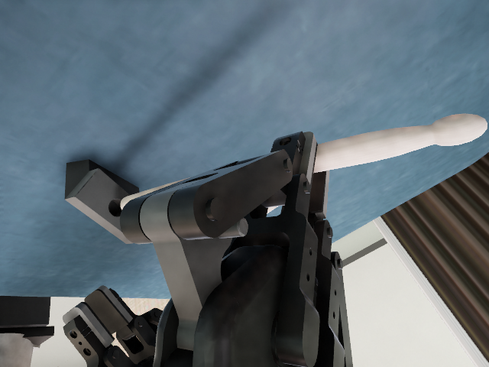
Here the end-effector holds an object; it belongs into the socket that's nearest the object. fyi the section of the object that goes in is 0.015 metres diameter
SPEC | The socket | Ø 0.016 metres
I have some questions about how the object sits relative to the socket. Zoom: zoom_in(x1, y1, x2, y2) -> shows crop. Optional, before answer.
zoom_in(80, 140, 180, 240)
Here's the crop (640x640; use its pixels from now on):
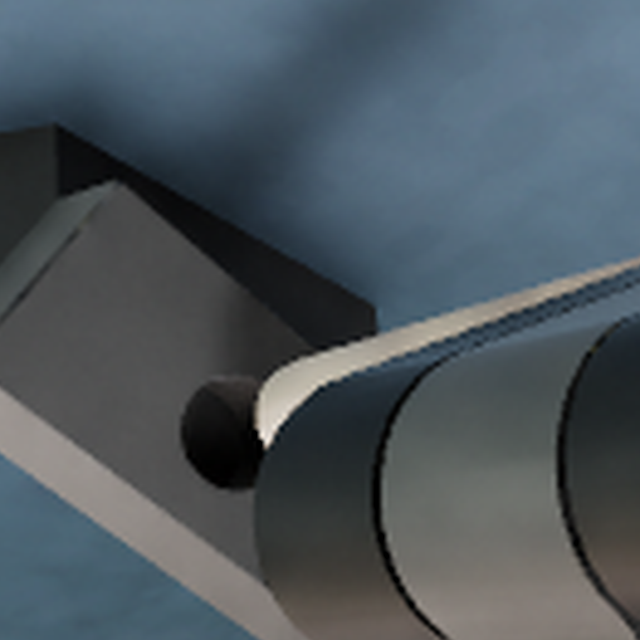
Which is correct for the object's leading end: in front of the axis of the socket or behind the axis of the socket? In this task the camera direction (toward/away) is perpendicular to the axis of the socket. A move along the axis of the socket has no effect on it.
Behind
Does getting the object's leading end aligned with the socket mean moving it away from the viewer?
No
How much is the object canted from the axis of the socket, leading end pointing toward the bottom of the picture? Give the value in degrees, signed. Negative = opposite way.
1
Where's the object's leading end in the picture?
(297,418)
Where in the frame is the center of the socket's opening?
(237,432)
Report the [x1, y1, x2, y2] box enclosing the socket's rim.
[181, 375, 290, 491]
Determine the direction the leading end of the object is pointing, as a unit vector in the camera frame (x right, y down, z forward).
[-0.83, 0.19, 0.52]
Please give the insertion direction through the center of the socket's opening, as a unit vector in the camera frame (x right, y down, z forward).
[-0.82, 0.16, 0.54]
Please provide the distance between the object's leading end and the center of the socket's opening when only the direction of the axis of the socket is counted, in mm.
9.0
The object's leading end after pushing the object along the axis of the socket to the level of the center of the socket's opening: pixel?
(258,426)
